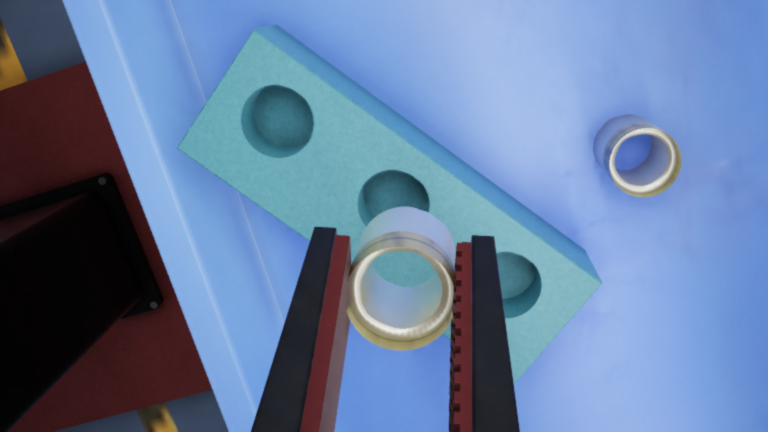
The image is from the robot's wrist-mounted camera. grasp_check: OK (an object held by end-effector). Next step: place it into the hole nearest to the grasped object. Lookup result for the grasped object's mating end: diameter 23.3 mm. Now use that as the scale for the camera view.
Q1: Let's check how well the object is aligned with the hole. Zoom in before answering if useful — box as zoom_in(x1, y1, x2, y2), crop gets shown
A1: zoom_in(250, 40, 540, 330)
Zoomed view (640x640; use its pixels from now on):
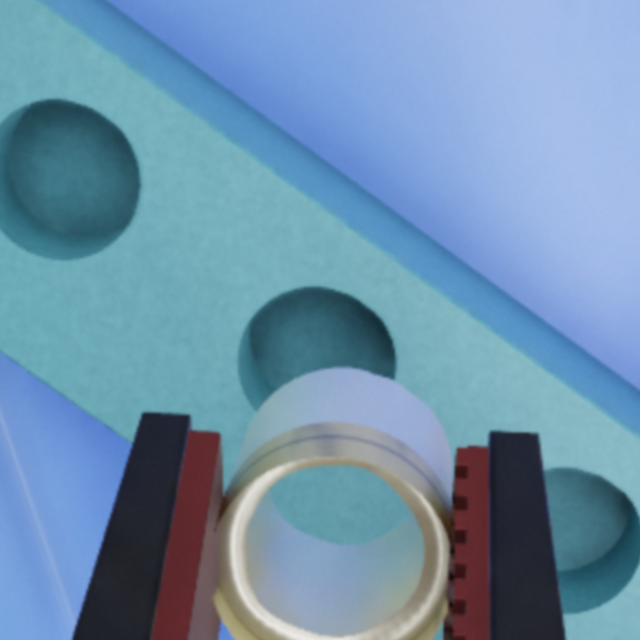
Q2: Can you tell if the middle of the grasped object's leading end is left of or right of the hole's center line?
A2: right
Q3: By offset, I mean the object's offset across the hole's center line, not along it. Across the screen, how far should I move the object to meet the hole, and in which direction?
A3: 7.8 mm to the left
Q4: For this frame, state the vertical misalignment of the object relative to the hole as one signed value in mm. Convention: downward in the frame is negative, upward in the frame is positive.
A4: +7.2 mm
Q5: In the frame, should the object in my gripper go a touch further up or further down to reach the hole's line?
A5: down
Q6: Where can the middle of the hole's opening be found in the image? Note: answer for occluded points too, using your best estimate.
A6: (316, 364)
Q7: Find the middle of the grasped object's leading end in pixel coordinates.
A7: (345, 468)
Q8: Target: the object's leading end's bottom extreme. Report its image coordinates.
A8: (344, 567)
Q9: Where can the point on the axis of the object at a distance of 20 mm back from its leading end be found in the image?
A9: (336, 534)
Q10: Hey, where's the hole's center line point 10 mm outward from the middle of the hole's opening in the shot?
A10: (312, 382)
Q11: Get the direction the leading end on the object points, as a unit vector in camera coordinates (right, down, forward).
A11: [0.07, -0.28, 0.96]
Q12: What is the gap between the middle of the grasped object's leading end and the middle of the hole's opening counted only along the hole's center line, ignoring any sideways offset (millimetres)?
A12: 70.8
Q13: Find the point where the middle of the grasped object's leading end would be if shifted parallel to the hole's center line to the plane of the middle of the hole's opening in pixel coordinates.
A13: (368, 318)
